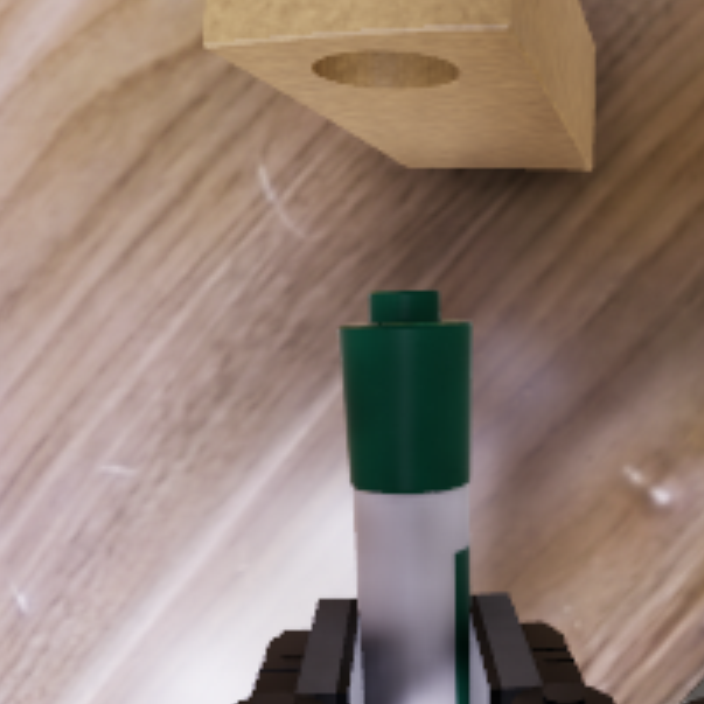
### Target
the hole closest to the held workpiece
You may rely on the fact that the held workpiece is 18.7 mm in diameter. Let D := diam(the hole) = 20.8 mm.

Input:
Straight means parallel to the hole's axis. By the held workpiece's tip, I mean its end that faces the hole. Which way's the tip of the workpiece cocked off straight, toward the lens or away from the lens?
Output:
Toward
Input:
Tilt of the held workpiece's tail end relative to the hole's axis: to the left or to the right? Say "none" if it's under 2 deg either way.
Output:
right
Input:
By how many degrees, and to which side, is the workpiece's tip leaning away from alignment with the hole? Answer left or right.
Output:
4.2 degrees, left
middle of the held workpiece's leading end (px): (404, 290)
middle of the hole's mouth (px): (386, 71)
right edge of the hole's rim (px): (460, 74)
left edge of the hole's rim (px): (311, 69)
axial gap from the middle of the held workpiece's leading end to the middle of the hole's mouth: 31 mm
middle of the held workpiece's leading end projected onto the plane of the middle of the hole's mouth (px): (412, 72)
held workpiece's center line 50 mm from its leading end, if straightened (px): (390, 640)
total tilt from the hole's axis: 5.1 deg
